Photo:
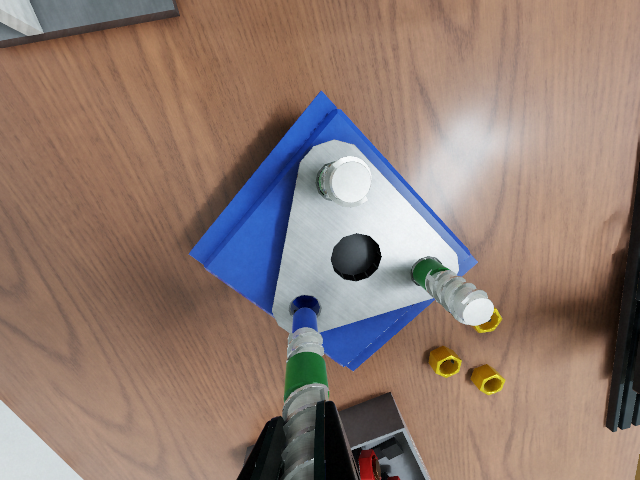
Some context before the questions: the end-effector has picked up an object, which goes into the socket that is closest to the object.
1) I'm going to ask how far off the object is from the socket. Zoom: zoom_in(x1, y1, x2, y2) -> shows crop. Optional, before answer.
zoom_in(250, 270, 380, 400)
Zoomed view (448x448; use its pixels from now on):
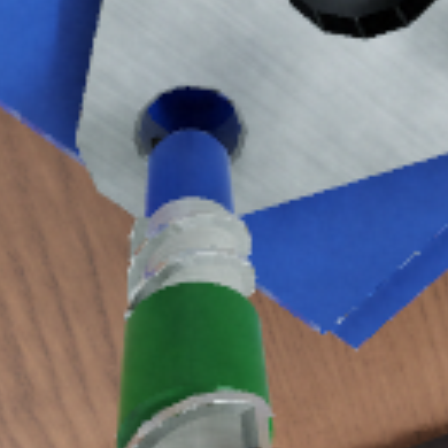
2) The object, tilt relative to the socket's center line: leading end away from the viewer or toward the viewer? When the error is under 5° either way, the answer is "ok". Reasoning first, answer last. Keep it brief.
If it were straight, the object would be seen about 36° from end-on
It's seen about 39° from end-on
Its rear end leans 39 - 36 = 3° away from the viewer, so its leading end points toward the viewer
Answer: ok
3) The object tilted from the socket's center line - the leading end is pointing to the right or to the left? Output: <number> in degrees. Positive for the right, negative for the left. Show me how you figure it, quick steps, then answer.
Leading end at (188, 155)
50 mm back along its center line: (194, 407)
If it were straight, that would be at (184, 391)
The difference has a component of 10.8 px to the right
At about 7.62 px/mm, that's 10.8 / 7.62 = 1.4 mm
Its rear end leans asin(1.4 / 50) = 2° that way, so its leading end points to the left
Answer: -2
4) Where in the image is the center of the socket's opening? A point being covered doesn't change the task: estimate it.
(190, 134)
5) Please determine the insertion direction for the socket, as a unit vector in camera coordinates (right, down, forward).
[-0.06, -0.28, 0.96]
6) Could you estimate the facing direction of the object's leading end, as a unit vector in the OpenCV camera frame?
[-0.08, -0.33, 0.94]
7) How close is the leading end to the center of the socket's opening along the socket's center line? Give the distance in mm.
8.3 mm
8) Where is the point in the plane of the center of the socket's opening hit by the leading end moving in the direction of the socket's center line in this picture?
(188, 130)
